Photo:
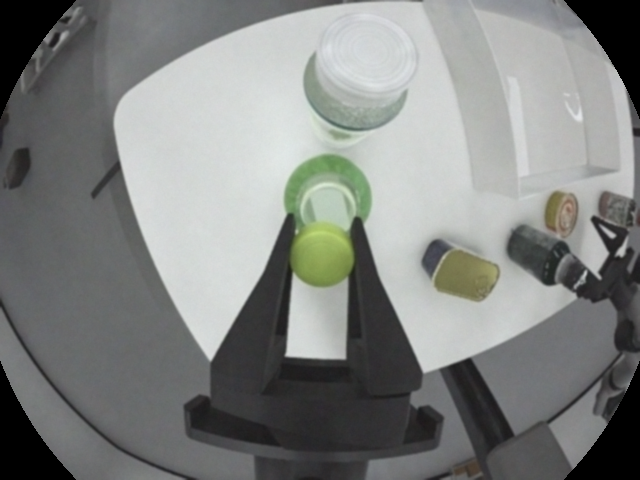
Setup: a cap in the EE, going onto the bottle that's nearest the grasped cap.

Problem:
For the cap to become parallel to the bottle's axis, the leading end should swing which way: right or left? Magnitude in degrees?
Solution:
1° left
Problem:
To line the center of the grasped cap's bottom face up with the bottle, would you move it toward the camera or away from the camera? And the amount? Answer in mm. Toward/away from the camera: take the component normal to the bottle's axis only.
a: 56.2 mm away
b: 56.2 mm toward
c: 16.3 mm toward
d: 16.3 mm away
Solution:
c
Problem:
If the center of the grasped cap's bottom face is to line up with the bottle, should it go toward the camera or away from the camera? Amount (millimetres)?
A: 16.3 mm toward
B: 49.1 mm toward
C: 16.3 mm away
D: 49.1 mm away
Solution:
A
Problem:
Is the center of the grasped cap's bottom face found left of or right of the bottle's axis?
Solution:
left
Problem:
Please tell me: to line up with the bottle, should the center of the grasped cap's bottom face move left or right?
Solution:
right
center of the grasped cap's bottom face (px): (322,250)
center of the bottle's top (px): (328,214)
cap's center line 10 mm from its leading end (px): (321,259)
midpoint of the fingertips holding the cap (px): (323,218)
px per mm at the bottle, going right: 2.0
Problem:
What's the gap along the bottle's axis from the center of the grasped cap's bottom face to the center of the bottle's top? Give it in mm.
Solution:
Can't tell exactly from nearly end-on: roughly 2 to 15 mm. A look from the side would help.
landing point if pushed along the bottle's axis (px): (322,245)
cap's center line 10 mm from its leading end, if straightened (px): (322,258)
